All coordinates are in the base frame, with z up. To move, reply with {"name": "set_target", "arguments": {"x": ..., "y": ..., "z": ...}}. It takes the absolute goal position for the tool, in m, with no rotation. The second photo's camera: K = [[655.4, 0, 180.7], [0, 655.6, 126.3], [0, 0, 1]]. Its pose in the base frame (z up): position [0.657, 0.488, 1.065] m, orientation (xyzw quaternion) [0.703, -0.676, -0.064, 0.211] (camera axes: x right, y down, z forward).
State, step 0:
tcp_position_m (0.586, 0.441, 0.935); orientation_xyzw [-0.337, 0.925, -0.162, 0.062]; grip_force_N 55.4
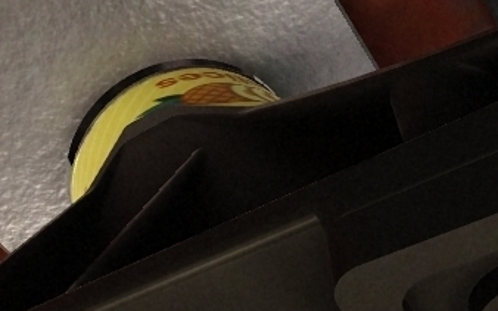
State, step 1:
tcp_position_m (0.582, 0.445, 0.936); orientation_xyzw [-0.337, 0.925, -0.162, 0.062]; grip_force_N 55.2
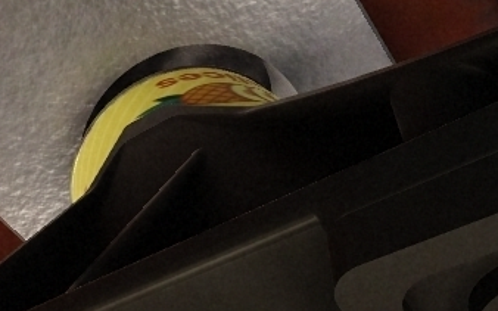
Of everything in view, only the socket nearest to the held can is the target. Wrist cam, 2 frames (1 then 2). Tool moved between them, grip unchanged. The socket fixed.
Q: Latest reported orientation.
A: [-0.337, 0.925, -0.162, 0.062]

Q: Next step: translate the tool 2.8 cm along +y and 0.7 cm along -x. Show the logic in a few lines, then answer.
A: Now at (0.582, 0.445, 0.936)
Move by (-0.007, 0.028, 0.000)
x: 0.582 - 0.007 = 0.575
y: 0.445 + 0.028 = 0.473
z: 0.936 + 0.000 = 0.936
Answer: {"name": "set_target", "arguments": {"x": 0.575, "y": 0.473, "z": 0.936}}
